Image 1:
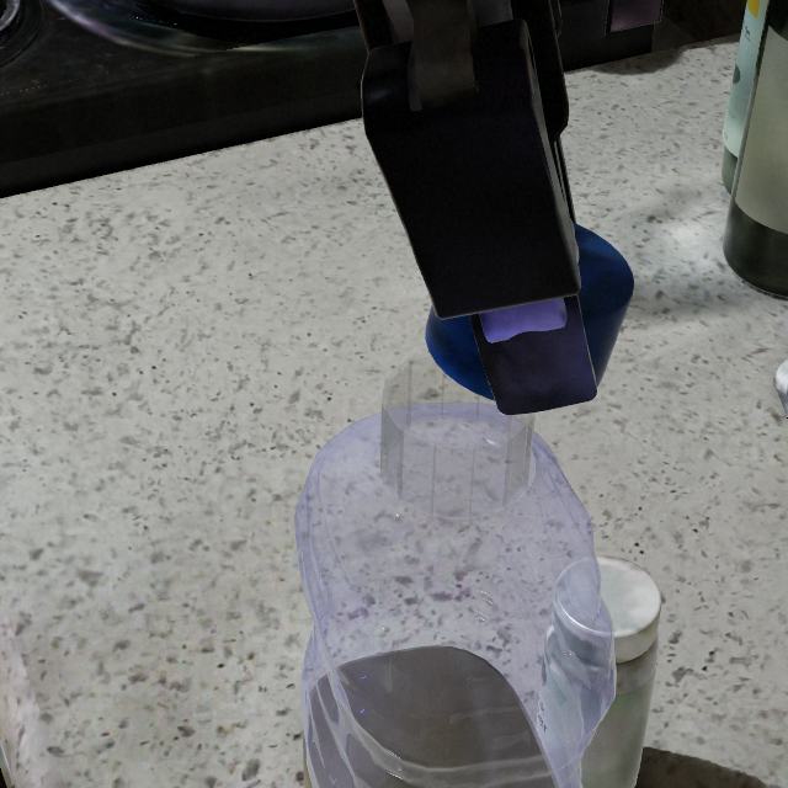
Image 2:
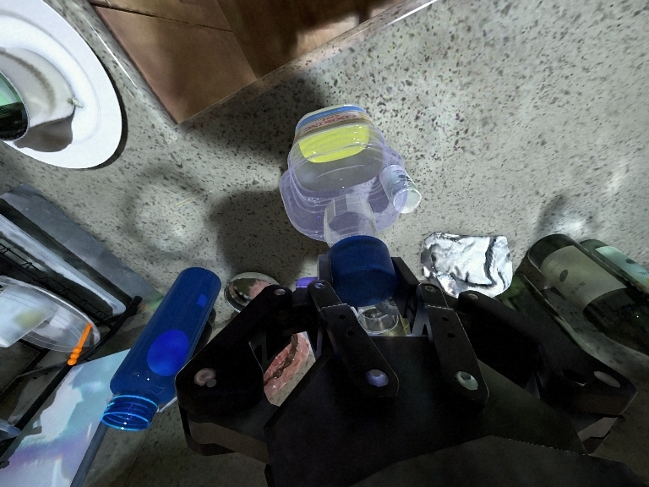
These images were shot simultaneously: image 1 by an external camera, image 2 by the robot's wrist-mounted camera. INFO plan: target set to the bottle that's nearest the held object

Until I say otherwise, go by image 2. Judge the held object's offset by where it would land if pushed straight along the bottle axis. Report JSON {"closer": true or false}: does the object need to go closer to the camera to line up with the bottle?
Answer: {"closer": true}

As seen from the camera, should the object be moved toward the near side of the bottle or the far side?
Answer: near

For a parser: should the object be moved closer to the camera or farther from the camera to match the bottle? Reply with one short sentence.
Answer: It should be moved closer to the camera.

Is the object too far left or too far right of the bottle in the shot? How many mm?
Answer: Right, 2.0 mm

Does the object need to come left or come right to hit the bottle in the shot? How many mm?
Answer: Left, 2.0 mm

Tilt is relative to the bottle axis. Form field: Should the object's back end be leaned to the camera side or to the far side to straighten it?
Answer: The back end should be leaned 11° to the camera side.
